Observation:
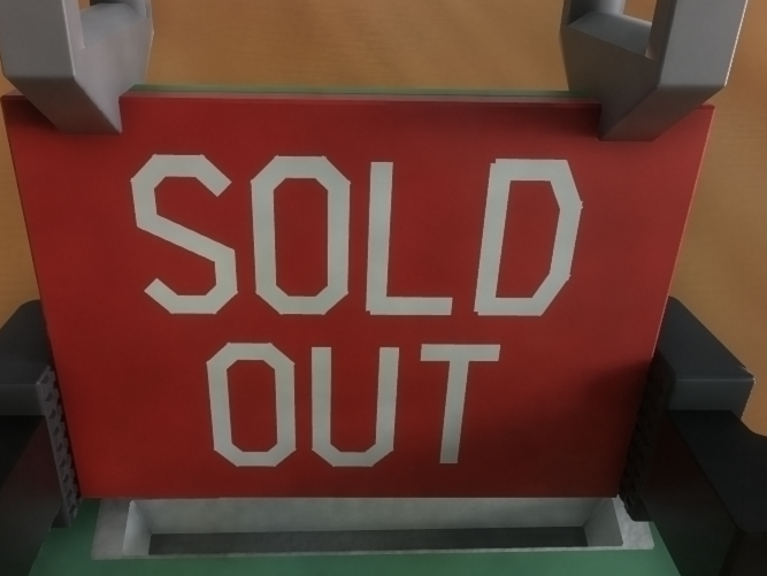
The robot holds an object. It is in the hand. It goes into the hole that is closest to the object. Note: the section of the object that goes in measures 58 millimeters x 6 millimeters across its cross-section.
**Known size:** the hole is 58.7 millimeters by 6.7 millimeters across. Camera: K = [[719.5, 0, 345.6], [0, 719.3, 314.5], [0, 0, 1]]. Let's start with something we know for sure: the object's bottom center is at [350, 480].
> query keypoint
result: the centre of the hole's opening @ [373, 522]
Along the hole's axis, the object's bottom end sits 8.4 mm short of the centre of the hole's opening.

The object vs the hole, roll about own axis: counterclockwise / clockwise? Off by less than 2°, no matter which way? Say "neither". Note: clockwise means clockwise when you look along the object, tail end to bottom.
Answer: neither
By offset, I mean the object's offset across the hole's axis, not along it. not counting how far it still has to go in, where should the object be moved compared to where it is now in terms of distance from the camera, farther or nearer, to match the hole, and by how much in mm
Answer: nearer, 1 mm
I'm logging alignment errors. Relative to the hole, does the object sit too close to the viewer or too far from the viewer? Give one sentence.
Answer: It sits too far from the viewer.
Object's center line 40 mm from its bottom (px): [360, 117]
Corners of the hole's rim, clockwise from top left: [130, 499], [610, 491], [624, 546], [121, 555]
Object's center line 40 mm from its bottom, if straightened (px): [360, 237]
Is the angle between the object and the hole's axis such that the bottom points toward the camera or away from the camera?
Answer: Toward
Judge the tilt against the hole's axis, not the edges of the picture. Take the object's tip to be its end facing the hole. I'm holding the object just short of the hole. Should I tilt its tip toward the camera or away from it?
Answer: Away from the camera.
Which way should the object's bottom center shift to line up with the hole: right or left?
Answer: Right
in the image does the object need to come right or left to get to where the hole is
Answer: right
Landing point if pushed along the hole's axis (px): [349, 508]
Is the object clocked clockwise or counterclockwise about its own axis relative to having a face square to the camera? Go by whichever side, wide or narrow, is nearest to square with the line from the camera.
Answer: Counterclockwise
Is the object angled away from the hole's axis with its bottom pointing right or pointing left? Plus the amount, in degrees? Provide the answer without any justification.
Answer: Right, 2°
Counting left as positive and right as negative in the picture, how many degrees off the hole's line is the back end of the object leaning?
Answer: 2°
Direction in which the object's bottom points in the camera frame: [-0.02, 0.88, 0.47]
